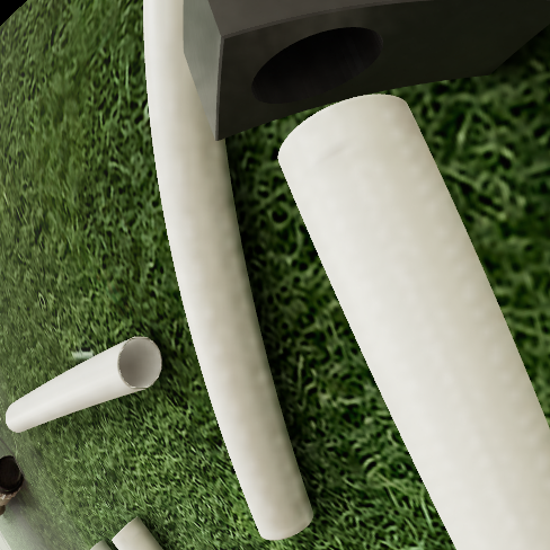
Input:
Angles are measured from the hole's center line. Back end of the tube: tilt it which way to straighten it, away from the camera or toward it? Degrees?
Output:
Away from the camera, 6°
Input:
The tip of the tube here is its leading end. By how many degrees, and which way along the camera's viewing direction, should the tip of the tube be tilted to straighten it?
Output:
6° toward the camera
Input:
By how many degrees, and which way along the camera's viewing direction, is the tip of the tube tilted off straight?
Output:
6° away from the camera
